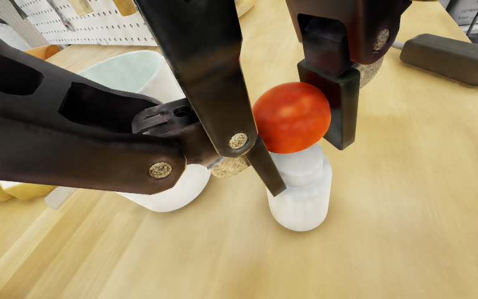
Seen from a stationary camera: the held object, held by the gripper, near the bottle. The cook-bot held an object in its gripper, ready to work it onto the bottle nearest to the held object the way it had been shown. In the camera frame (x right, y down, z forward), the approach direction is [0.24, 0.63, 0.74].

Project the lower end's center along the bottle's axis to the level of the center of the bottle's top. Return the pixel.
(290, 144)
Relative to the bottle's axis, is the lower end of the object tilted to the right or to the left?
Right
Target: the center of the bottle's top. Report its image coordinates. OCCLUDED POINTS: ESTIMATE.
(295, 153)
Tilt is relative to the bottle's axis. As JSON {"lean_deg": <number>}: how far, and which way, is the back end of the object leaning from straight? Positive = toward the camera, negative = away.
{"lean_deg": 3.8}
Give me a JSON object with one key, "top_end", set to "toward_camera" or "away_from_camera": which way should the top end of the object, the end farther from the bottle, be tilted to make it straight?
{"top_end": "away_from_camera"}
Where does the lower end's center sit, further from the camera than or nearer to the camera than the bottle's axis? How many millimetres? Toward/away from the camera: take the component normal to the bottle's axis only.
5 mm further
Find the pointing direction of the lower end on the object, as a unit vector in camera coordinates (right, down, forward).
[0.39, 0.56, 0.73]
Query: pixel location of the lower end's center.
(288, 122)
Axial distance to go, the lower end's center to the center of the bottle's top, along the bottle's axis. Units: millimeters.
14 mm
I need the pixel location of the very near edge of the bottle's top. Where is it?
(297, 175)
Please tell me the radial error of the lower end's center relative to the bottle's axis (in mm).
5
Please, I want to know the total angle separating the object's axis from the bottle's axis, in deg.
9.6
